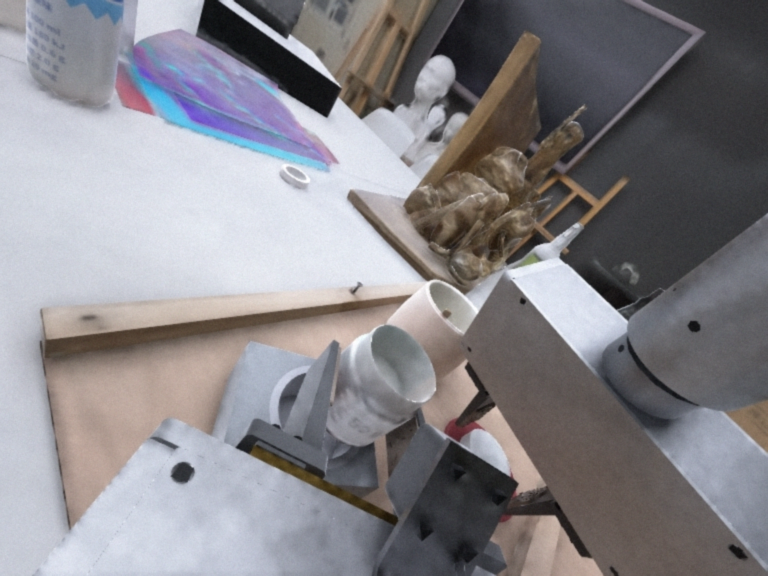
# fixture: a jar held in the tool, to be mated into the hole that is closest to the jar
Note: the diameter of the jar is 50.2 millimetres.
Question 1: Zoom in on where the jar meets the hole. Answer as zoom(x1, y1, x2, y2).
zoom(250, 250, 490, 490)
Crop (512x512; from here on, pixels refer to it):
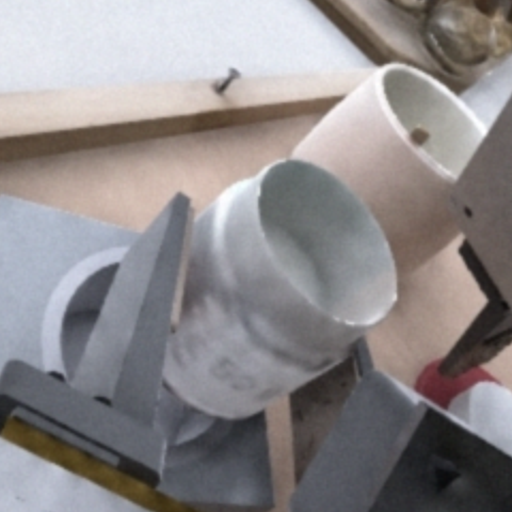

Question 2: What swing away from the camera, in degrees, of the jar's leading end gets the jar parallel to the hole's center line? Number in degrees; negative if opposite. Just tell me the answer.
1

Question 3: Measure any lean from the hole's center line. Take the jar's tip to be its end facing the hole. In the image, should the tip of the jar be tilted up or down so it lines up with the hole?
down

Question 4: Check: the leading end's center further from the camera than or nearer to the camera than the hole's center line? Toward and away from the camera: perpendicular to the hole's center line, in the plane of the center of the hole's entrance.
Further

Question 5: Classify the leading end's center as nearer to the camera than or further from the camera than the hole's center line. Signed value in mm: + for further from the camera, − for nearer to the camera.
9.0
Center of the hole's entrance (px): [152, 344]
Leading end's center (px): [212, 325]
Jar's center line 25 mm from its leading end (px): [266, 284]
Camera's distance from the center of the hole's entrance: 19.8 cm
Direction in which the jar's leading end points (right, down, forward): [-0.62, 0.61, 0.49]
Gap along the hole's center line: 12.6 mm
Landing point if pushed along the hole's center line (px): [190, 346]
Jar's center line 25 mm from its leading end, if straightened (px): [261, 279]
